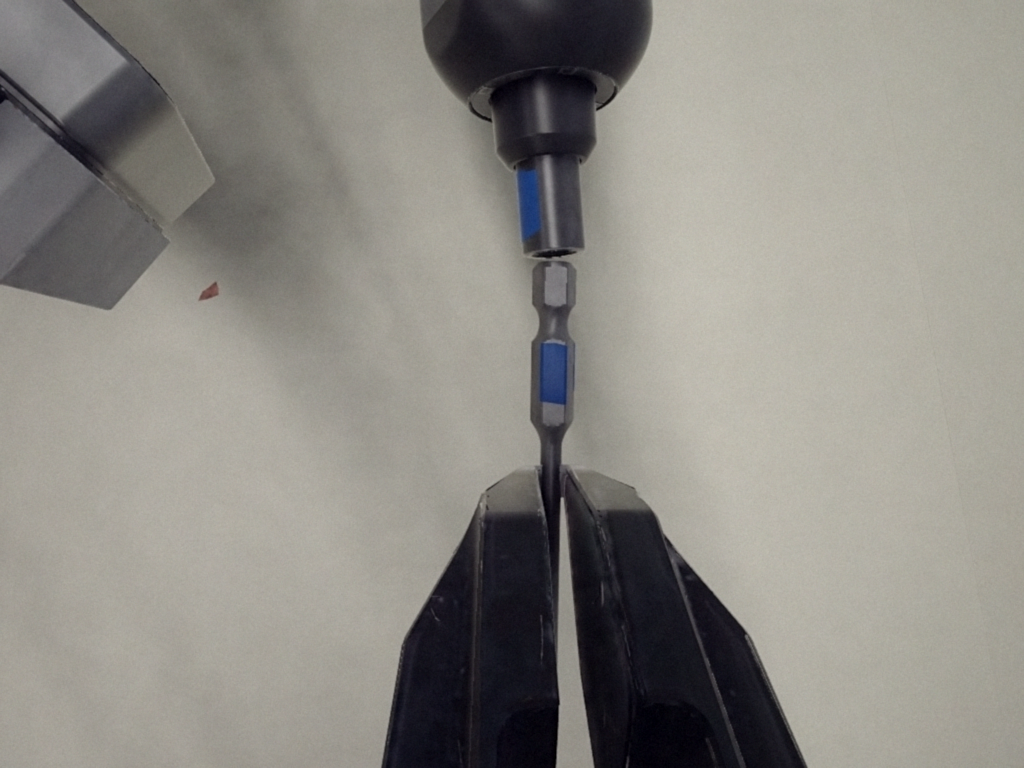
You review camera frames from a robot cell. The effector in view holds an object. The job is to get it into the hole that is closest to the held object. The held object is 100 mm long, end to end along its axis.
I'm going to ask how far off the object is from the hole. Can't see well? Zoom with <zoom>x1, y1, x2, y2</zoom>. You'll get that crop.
<zoom>450, 200, 670, 420</zoom>
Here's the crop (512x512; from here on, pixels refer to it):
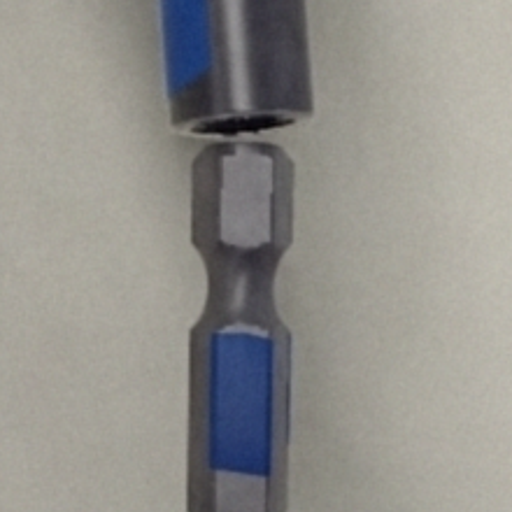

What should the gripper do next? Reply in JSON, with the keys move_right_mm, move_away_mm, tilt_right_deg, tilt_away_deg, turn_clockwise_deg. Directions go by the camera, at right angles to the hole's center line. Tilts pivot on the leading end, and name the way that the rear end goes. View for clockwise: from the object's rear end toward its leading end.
{"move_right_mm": 0.0, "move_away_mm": 1.8, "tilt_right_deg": 5, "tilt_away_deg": 0, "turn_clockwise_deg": 0}

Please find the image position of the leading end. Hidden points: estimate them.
(243, 145)

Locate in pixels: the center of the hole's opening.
(242, 126)

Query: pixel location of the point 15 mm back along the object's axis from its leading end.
(239, 363)

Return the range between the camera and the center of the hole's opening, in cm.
10.7 cm

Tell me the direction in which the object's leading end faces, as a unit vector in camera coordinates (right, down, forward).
[0.01, -1.00, -0.07]

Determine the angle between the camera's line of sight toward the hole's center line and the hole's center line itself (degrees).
83

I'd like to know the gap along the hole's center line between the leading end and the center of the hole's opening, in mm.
2

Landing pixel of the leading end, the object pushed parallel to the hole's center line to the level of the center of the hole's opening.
(241, 122)

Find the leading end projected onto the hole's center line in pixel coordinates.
(244, 148)

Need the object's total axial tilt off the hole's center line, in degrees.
5
